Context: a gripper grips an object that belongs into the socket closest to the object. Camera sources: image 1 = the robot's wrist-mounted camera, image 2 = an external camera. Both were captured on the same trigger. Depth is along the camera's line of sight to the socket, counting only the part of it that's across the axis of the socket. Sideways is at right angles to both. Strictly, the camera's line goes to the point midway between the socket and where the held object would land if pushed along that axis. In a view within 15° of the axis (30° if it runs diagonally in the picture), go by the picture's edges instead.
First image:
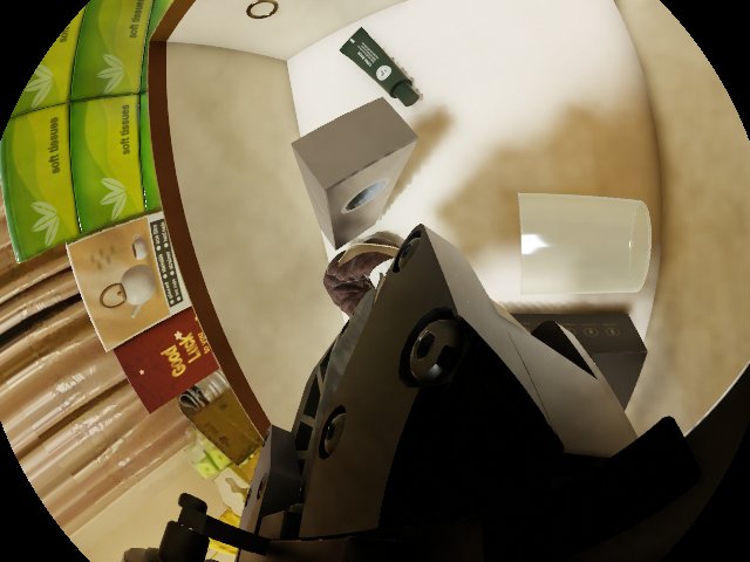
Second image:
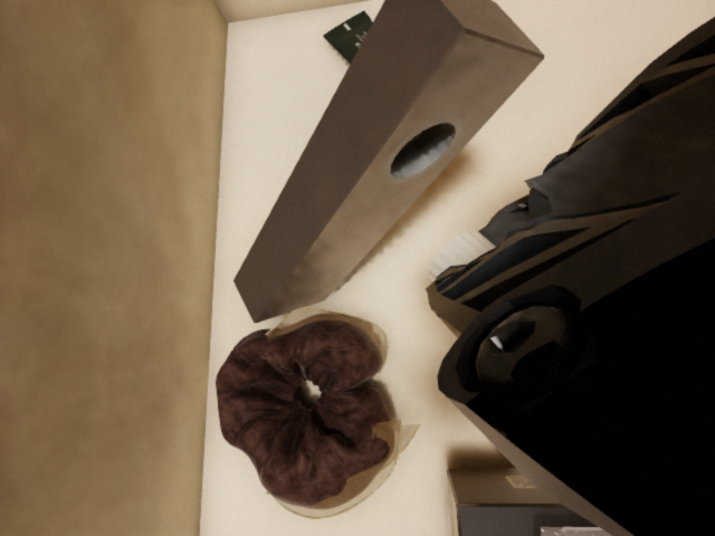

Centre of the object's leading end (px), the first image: [387, 269]
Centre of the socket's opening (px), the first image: [365, 195]
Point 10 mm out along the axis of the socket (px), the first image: [381, 216]
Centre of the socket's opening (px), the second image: [422, 152]
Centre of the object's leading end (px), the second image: [456, 261]
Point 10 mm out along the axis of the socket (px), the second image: [445, 183]
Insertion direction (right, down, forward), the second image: [-0.49, -0.82, 0.28]
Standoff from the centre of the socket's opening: 27.9 mm
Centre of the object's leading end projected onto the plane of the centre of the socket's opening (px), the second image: [390, 165]
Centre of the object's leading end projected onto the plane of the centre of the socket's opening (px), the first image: [346, 210]
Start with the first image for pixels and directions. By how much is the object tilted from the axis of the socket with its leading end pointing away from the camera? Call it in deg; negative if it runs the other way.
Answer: 26
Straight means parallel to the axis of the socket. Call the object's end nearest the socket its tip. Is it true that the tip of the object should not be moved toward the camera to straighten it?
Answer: No
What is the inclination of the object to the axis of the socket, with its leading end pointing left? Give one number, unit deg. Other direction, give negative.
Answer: -5
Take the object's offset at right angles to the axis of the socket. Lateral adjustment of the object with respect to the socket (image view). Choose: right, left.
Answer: Right
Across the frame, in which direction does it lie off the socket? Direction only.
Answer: left
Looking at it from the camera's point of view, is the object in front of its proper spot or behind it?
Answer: behind
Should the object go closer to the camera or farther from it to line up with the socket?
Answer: Closer
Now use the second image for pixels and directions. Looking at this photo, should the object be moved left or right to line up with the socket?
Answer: It should be moved right.
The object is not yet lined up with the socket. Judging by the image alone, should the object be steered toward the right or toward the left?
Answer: Toward the right
